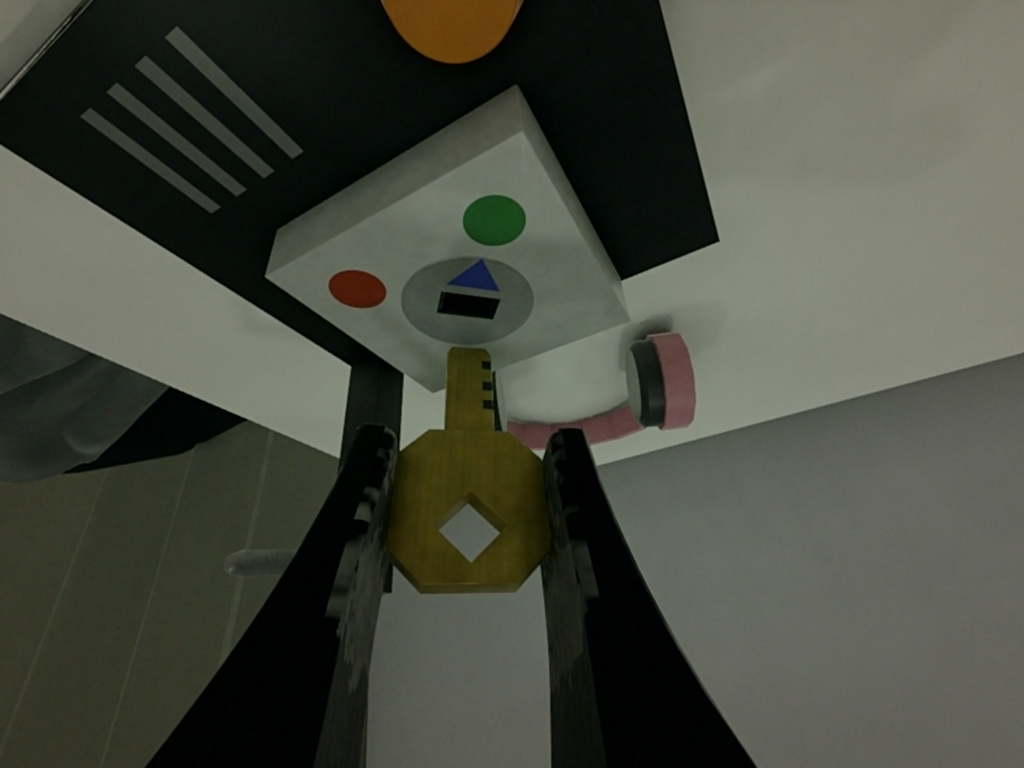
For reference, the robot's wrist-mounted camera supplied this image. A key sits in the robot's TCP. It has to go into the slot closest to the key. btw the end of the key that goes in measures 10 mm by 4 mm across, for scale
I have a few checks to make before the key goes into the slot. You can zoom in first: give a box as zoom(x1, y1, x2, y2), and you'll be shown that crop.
zoom(350, 260, 660, 570)
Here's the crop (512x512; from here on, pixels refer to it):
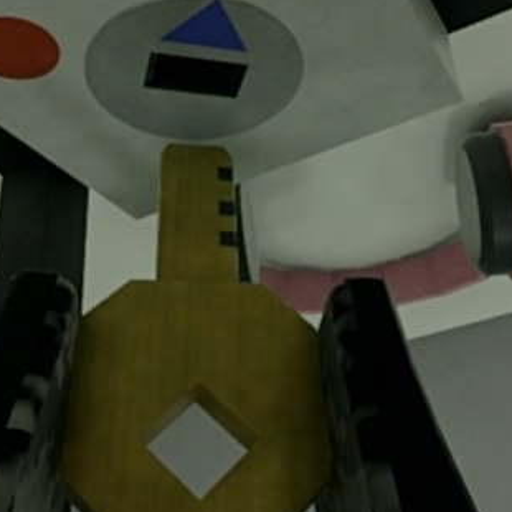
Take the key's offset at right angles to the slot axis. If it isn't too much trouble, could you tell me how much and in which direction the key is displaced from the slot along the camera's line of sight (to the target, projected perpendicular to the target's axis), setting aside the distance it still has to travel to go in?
7.9 mm away from the camera
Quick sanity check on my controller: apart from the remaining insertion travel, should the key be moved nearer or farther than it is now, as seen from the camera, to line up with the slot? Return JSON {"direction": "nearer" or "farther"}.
{"direction": "nearer"}
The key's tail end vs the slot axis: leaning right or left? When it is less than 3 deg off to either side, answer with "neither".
neither
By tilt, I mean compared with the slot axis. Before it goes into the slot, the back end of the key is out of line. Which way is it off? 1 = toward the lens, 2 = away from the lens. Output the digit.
1
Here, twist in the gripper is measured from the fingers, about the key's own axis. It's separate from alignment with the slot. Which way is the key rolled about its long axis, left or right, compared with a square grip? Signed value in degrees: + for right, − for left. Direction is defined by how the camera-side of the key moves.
3
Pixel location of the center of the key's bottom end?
(195, 148)
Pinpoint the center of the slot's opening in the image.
(195, 76)
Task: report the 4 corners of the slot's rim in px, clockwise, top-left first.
(154, 55), (243, 67), (233, 95), (148, 85)
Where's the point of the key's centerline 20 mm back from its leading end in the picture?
(196, 264)
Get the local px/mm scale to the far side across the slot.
4.8
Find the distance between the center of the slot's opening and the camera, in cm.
11.5 cm
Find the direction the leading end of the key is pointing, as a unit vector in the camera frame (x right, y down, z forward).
[-0.06, -0.77, 0.63]
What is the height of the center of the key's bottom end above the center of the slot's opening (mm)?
6.5
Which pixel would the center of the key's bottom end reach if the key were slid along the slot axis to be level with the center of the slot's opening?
(194, 112)
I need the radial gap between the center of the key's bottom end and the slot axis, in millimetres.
7.9
